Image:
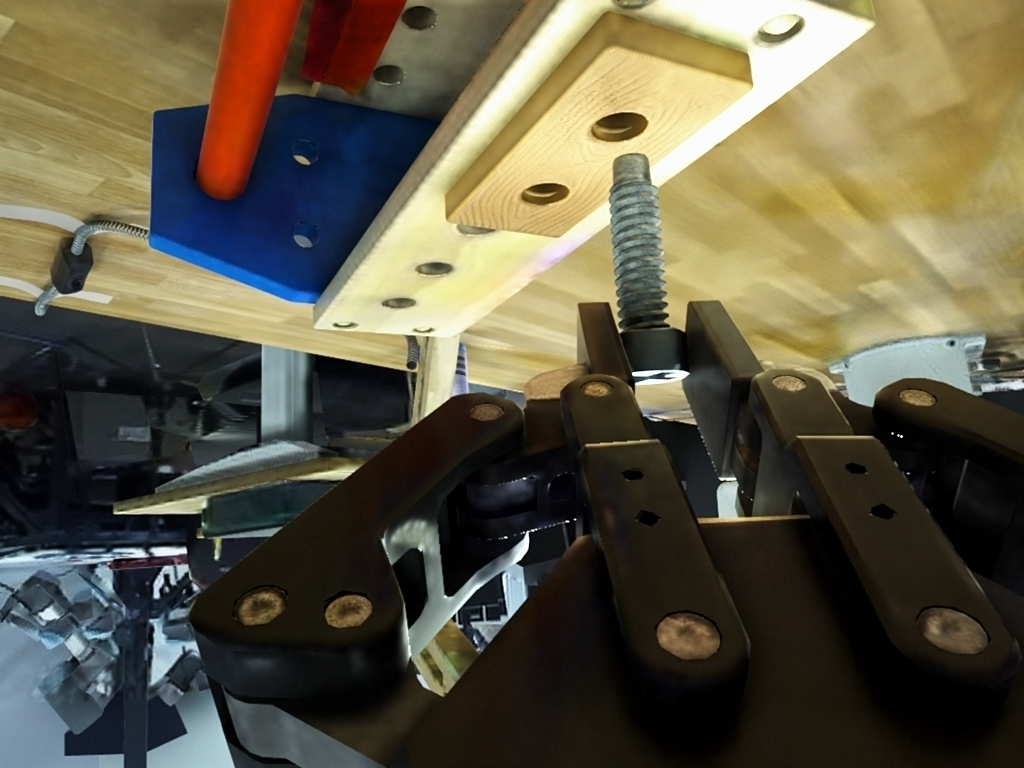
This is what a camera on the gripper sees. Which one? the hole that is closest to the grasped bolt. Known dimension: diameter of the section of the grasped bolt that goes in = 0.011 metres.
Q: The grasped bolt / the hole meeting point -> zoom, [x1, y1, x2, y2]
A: [410, 10, 790, 390]
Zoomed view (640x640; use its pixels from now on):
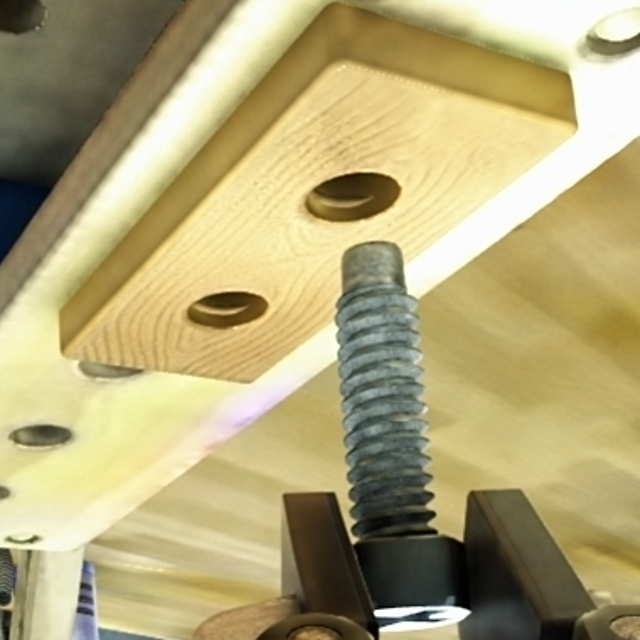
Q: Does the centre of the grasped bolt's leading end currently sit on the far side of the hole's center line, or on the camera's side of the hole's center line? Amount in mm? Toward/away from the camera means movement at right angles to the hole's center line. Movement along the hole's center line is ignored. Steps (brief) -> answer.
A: Leading end at [371, 251], hole at [353, 199]
Gap along the axis ≈ 11.4 mm
Pushed straight in, it lands at [362, 176]
Its miss has a component of 20.8 px towards the camera
Scale that way ≈ 3.76 px/mm
Offset = 20.8 / 3.76 = 5.5 mm
So: Camera's side, 5.5 mm
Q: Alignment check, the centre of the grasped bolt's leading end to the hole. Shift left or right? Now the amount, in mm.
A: Left, 1.6 mm
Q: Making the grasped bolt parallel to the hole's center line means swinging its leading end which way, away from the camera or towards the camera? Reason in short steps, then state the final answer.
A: If it were straight, the grasped bolt would be seen about 62° from end-on
It's seen about 66° from end-on
Its tail end leans 66 - 62 = 4° away from the camera, so its leading end points towards the camera
So: Away
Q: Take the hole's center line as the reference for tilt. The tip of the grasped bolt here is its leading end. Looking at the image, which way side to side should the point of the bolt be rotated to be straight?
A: Left
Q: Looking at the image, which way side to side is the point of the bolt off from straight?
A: Right
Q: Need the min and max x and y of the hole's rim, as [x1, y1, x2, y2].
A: [305, 172, 401, 224]
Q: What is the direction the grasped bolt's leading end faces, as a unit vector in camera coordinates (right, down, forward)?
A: [-0.06, -0.99, 0.15]
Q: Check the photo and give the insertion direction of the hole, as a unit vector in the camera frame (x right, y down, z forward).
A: [-0.07, -0.97, 0.22]
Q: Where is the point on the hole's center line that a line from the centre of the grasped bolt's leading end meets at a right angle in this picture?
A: [361, 272]
